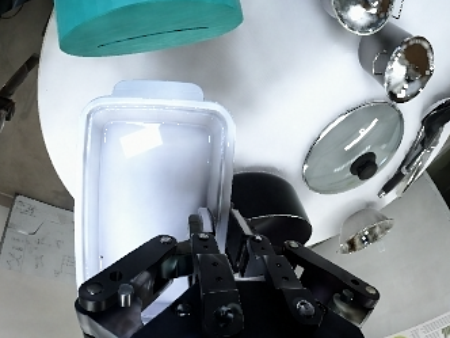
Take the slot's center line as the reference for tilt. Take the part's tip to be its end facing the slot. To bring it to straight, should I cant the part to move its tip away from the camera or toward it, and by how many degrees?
Tip toward the camera, 14°
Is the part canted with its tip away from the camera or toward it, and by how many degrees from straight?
Tip away from the camera, 14°
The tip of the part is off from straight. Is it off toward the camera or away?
away
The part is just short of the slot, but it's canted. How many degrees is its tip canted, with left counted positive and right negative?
-13°
